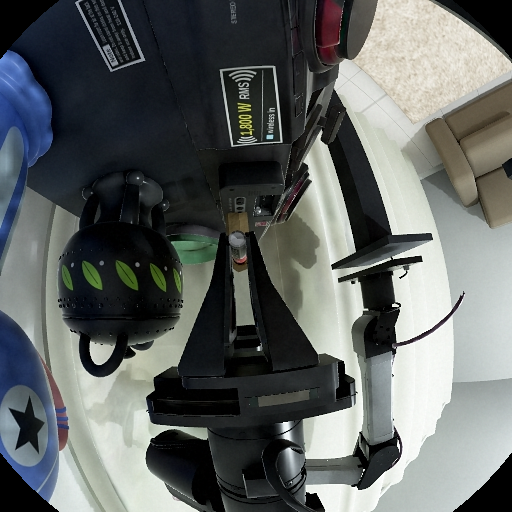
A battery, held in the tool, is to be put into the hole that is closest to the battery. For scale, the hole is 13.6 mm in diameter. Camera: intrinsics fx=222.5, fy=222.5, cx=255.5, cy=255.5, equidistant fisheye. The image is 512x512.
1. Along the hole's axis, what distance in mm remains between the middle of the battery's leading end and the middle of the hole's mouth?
Can't tell exactly when looking along the axis: probably 0 to 9 mm. A look from the side would help.

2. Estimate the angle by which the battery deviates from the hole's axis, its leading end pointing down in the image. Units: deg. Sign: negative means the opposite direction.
+13

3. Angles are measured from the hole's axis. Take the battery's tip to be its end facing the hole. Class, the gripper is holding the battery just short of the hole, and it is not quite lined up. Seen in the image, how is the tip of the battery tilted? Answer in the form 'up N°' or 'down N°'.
down 13°
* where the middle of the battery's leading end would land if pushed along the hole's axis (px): (239, 256)
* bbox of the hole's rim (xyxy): [231, 248, 249, 266]

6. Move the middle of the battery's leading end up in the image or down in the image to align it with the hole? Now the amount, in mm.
0 mm
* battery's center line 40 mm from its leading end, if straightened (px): (240, 256)

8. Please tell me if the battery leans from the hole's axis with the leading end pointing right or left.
right
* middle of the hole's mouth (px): (240, 257)
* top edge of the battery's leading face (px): (240, 250)
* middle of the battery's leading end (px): (239, 256)

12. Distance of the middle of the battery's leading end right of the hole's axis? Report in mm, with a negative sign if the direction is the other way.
-1
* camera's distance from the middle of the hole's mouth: 17.0 cm
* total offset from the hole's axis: 1 mm
